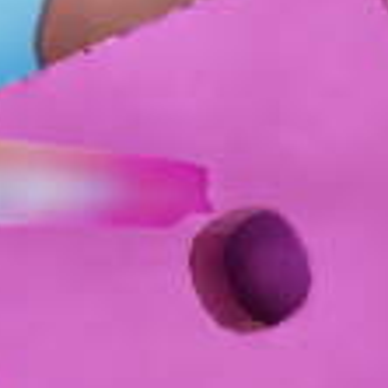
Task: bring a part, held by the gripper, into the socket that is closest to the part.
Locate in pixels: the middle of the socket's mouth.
(249, 269)
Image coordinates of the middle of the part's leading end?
(202, 194)
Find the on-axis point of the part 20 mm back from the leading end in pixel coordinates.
(124, 190)
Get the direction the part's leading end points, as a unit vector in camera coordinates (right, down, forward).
[0.34, 0.21, 0.92]
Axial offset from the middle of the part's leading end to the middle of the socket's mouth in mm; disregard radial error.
Can't tell exactly when looking along the axis: roughly 0 to 19 mm. A look from the side would settle it.
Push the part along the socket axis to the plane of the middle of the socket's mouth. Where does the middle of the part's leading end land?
(214, 194)
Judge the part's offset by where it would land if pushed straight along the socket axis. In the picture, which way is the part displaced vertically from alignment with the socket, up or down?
Up
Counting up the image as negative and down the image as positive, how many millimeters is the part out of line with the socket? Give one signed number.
-5.3 mm
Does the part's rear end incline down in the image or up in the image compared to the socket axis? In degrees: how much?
1 degree up
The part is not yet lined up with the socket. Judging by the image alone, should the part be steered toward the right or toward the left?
Toward the right
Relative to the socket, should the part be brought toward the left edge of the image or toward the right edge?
It should be brought toward the right edge.
